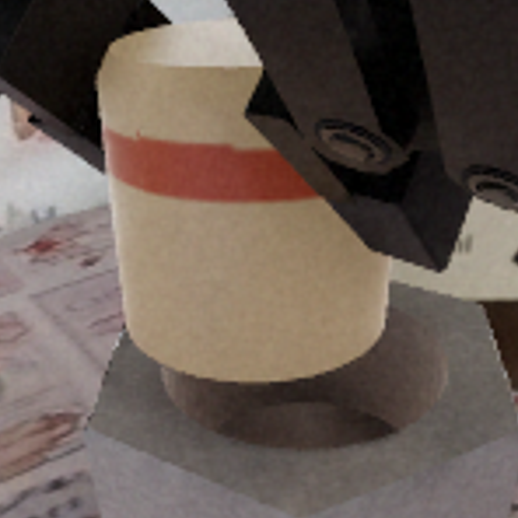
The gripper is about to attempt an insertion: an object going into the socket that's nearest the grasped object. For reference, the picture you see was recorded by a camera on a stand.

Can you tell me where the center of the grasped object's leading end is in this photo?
(255, 309)
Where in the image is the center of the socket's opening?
(305, 358)
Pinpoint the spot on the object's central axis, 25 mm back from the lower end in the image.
(249, 96)
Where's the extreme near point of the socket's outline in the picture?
(311, 450)
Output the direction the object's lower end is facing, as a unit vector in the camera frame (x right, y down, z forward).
[0.06, 0.82, 0.57]
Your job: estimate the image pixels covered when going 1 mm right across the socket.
8.5
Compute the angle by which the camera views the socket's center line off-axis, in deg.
57°
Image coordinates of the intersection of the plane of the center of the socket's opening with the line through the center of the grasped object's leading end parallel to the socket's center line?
(257, 355)
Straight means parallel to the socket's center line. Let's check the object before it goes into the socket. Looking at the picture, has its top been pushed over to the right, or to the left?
Right
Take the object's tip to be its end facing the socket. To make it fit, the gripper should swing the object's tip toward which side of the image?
Right
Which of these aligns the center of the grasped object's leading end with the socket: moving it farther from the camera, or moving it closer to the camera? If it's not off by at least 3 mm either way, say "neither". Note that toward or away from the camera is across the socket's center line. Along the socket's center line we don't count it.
neither
